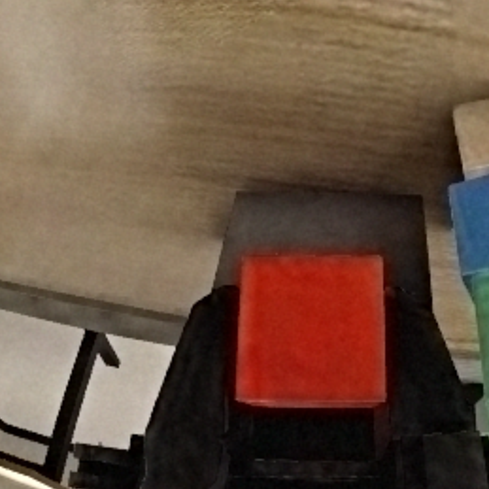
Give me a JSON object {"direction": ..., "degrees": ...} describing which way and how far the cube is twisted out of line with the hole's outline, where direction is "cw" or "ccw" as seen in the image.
{"direction": "ccw", "degrees": 3}

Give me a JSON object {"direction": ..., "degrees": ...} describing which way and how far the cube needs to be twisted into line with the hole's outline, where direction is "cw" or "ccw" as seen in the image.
{"direction": "cw", "degrees": 3}

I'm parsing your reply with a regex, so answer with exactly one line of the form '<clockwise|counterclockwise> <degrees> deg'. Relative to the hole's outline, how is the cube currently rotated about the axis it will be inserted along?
counterclockwise 3 deg

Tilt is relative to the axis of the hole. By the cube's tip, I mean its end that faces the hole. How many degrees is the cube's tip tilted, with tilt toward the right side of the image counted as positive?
3°

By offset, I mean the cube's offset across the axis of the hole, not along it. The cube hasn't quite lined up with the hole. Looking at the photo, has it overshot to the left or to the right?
It has overshot to the right.

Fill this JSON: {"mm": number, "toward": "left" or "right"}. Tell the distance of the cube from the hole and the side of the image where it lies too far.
{"mm": 7.6, "toward": "right"}

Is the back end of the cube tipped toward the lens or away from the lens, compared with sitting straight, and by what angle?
Toward the lens, 18°
